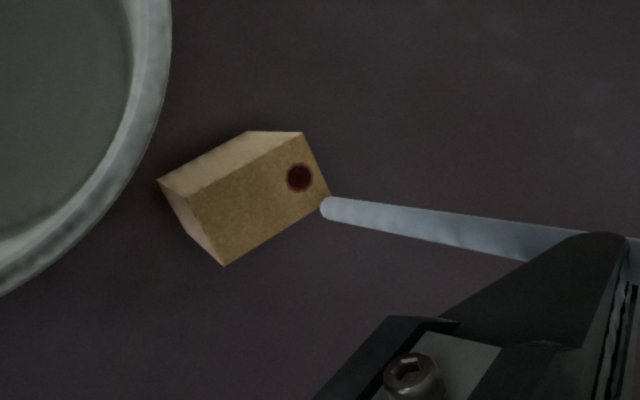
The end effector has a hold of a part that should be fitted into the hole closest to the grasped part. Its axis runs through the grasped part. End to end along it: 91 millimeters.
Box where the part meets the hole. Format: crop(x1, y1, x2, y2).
crop(270, 130, 420, 280)
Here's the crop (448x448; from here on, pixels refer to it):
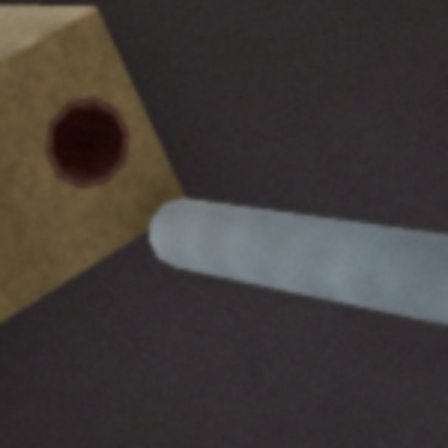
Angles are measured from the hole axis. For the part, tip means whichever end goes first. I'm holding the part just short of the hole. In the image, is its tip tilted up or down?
Down
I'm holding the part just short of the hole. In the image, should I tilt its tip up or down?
Up
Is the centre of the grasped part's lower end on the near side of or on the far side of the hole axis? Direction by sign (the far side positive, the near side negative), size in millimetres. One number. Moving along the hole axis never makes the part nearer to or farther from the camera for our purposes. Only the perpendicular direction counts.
+10.4
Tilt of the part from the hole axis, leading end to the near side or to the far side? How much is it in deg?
4° to the near side
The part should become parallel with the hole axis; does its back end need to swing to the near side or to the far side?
near side
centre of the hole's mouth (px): [87, 142]
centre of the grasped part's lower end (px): [174, 231]
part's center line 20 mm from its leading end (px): [302, 254]
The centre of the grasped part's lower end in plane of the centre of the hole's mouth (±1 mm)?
yes
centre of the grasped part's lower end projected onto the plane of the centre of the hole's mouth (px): [170, 230]
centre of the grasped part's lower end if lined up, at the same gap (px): [91, 143]
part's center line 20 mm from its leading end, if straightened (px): [284, 265]
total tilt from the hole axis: 6°
